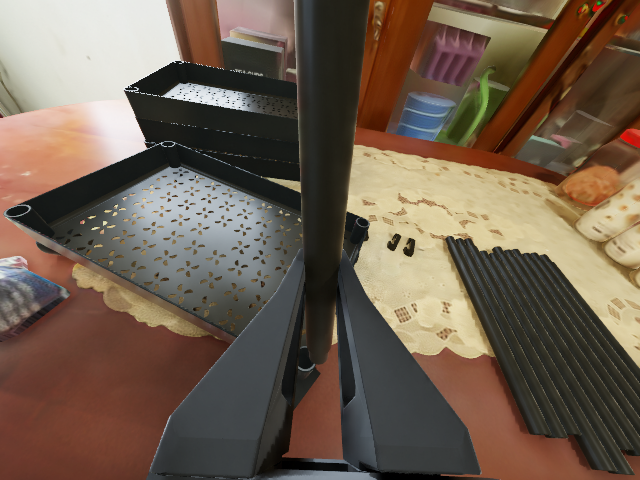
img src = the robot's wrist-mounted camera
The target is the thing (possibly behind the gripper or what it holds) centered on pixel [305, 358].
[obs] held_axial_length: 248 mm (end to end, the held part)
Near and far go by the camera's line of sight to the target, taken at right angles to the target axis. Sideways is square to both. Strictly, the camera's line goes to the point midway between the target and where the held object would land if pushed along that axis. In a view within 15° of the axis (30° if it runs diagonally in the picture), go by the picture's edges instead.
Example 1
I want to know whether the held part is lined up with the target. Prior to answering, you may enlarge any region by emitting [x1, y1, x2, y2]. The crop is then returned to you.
[260, 300, 360, 400]
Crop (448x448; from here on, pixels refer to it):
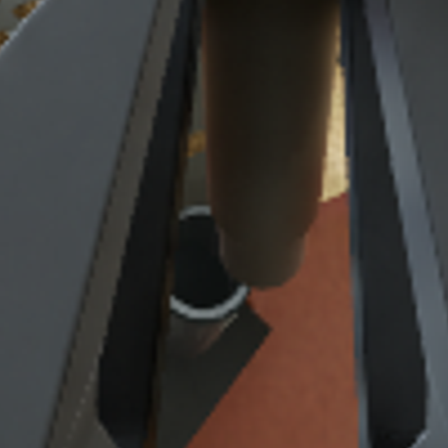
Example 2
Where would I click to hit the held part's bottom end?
[262, 245]
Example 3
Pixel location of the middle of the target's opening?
[203, 260]
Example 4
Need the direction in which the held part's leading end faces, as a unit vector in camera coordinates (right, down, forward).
[-0.02, 0.78, 0.63]
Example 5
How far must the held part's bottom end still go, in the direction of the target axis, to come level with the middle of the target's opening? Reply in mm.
Unclear at this size: roughly 0 to 17 mm. A closer look would help.
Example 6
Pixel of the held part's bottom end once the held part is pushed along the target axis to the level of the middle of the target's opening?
[249, 268]
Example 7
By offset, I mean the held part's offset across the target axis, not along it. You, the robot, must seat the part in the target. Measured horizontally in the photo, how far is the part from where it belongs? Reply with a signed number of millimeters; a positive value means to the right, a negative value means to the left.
+7.3 mm
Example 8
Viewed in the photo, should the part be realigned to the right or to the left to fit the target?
Left
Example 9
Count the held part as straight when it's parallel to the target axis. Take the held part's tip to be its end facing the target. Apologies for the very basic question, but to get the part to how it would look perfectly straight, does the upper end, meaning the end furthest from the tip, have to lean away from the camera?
No
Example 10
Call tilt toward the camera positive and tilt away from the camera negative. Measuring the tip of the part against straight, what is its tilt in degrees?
+5°
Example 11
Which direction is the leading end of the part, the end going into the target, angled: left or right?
right
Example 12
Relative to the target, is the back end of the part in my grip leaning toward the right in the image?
No
